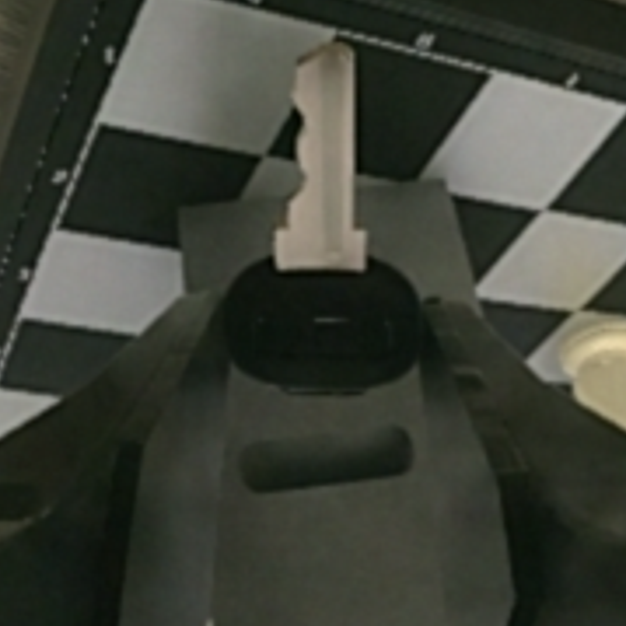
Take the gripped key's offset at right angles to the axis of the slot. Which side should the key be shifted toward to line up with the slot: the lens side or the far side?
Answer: the far side

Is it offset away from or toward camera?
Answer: Toward

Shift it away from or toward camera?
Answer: Away

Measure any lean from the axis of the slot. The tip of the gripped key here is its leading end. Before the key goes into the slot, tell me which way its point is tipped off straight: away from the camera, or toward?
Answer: Toward

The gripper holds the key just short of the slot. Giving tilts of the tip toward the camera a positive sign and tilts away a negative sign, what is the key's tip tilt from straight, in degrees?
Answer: +1.7°

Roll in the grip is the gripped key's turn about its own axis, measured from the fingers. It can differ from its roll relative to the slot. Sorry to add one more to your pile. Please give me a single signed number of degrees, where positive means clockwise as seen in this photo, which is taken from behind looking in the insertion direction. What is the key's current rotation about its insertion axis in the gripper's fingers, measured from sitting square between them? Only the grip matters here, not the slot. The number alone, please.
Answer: 2.3

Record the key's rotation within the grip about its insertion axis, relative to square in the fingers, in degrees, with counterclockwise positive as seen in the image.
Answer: -2.3°

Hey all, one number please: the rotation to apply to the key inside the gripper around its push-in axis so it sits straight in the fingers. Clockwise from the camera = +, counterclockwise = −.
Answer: -2.3°

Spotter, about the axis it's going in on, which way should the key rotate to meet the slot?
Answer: Counterclockwise

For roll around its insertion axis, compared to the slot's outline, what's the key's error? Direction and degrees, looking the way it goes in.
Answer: Clockwise 9.8°
